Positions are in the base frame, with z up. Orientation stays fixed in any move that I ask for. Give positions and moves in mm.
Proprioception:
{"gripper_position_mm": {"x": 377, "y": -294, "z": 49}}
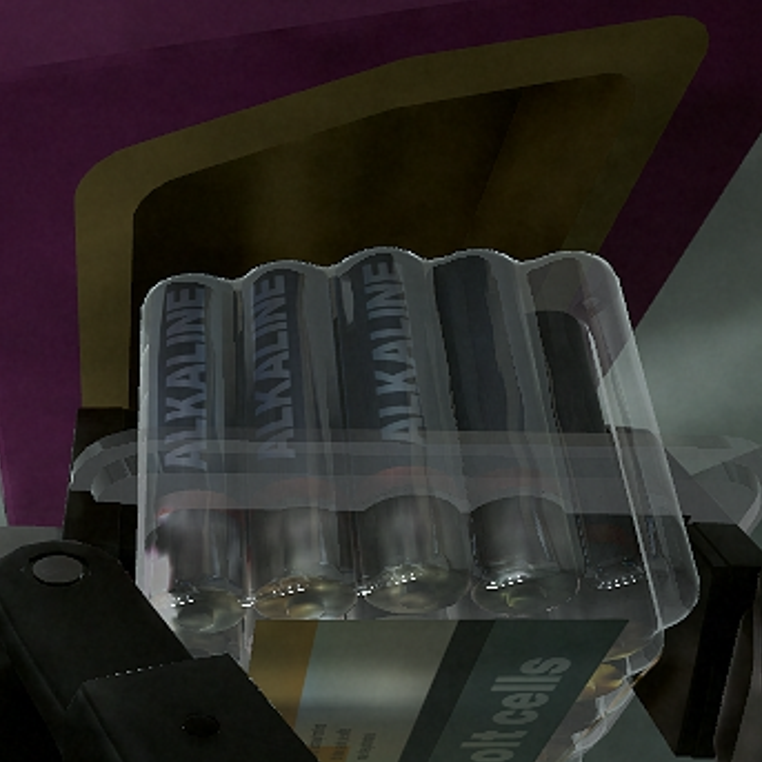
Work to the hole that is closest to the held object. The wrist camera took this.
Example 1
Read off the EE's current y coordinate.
-294
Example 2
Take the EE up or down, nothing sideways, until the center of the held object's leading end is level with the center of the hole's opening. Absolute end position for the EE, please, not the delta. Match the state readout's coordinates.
{"x": 377, "y": -294, "z": 36}
